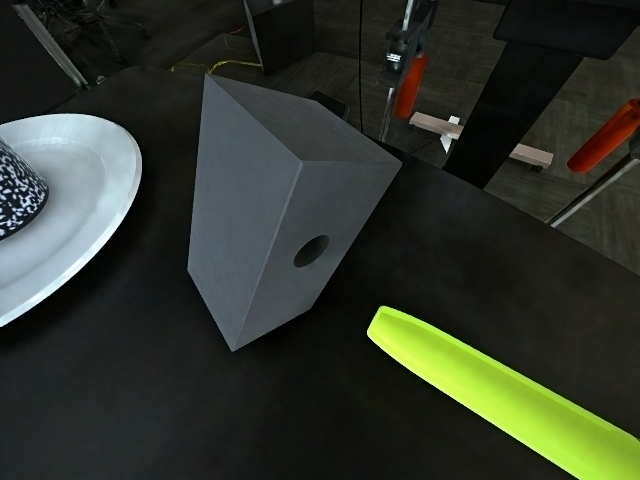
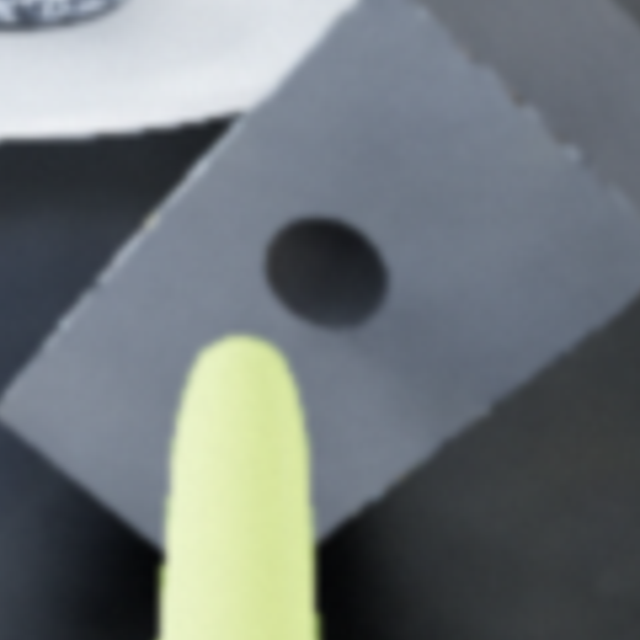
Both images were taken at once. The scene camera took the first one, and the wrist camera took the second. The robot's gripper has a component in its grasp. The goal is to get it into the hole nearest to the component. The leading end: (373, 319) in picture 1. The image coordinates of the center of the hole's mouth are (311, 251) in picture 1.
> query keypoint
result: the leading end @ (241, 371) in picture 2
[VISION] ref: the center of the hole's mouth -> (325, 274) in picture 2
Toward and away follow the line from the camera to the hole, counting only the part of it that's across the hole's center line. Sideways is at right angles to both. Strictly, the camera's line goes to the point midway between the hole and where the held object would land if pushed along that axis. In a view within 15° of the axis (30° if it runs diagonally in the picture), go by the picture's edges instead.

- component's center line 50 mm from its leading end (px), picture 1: (609, 459)
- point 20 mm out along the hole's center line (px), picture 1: (353, 298)
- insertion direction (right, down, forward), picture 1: [-0.61, -0.67, 0.42]
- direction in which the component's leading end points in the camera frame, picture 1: [-0.83, -0.43, 0.35]
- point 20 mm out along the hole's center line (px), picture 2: (269, 365)
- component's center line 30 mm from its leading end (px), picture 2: (238, 571)
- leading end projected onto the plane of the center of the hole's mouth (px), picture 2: (325, 240)
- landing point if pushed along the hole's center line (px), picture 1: (309, 246)
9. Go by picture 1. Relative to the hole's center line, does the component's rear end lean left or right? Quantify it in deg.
right, 19°
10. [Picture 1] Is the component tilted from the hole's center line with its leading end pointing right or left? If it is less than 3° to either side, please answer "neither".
left
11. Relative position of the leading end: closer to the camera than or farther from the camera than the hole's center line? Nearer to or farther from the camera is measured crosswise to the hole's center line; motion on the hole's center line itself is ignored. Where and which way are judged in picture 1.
closer
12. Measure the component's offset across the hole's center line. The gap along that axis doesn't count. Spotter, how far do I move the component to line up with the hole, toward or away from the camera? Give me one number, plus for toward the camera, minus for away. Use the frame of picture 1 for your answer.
-4 mm
